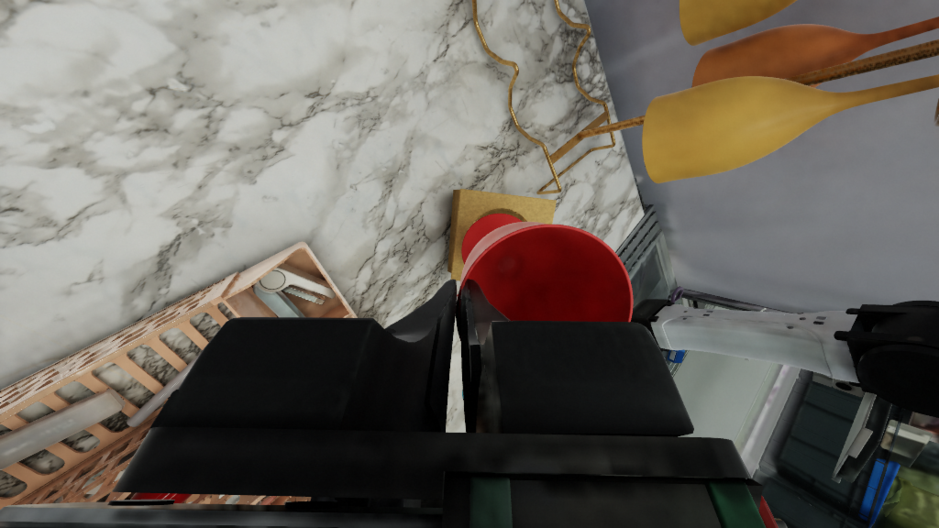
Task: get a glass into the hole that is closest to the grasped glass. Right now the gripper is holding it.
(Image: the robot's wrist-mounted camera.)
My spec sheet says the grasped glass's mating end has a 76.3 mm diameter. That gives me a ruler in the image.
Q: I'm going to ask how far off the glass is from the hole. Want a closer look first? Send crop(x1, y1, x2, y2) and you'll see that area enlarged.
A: crop(410, 180, 560, 330)
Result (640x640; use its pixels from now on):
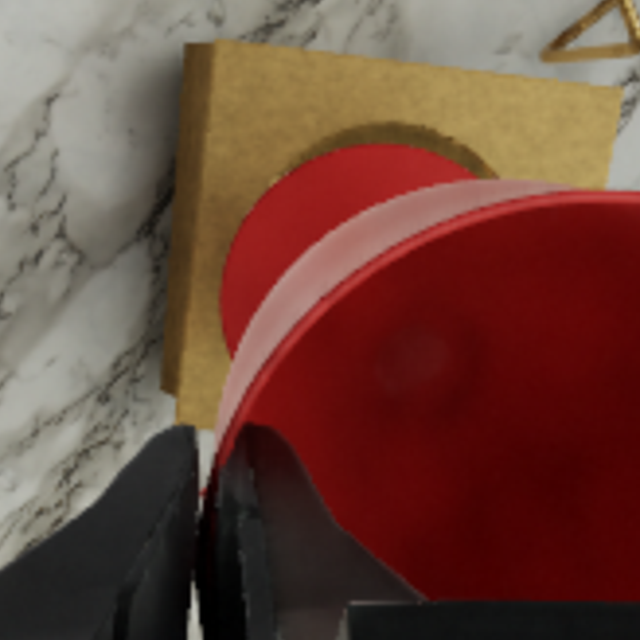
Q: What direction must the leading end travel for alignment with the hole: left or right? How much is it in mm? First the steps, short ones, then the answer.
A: Leading end at [376, 301], hole at [385, 265]
Gap along the axis ≈ 53.3 mm
Pushed straight in, it lands at [351, 267]
Its miss has a component of 33.4 px left
Scale that way ≈ 3.47 px/mm
Offset = 33.4 / 3.47 = 9.6 mm
Final answer: 9.6 mm right
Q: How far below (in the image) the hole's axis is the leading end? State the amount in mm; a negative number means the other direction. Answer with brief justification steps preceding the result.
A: Leading end at [376, 301], hole at [385, 265]
Gap along the axis ≈ 53.3 mm
Pushed straight in, it lands at [351, 267]
Its miss has a component of 2.1 px down in the image
Scale that way ≈ 3.45 px/mm
Offset = 2.1 / 3.45 = 0.6 mm
Final answer: +0.6
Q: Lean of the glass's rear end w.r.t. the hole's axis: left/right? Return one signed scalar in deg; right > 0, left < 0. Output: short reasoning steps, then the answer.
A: Leading end at [376, 301]
50 mm back along its center line: [409, 346]
If it were straight, that would be at [407, 345]
The difference has a component of 1.4 px right
At about 4.88 px/mm, that's 1.4 / 4.88 = 0.3 mm
Its rear end leans asin(0.3 / 50) = 0° that way
Final answer: 0
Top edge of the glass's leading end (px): [379, 143]
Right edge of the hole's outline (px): [525, 264]
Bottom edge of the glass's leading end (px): [372, 450]
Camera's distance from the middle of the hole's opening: 35.1 cm
